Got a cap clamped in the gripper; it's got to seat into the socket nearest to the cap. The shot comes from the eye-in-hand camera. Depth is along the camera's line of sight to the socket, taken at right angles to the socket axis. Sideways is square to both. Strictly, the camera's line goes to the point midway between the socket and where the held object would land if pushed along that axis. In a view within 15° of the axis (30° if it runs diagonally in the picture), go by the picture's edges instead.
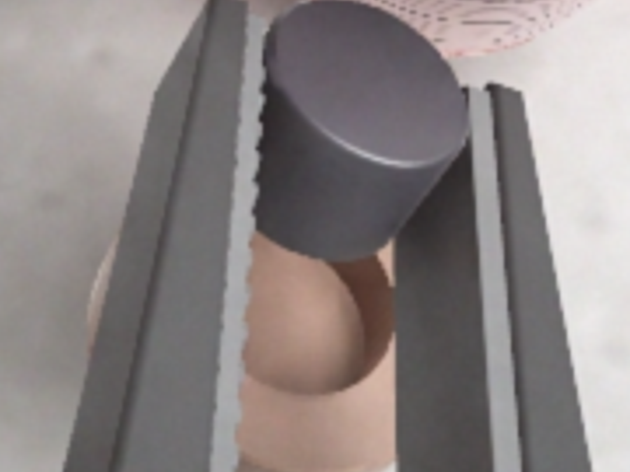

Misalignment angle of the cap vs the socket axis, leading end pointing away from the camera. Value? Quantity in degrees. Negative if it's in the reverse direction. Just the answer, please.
-8
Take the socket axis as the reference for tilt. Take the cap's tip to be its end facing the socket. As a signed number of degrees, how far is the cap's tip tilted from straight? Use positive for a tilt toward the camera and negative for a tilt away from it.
+8°
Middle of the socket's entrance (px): (295, 290)
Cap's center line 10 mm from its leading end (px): (341, 122)
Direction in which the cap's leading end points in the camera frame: [-0.39, 0.69, 0.61]
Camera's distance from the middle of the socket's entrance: 19.0 cm
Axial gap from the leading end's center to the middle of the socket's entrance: 26.1 mm
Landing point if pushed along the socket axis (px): (239, 272)
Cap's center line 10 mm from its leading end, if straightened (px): (335, 128)
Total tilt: 8°
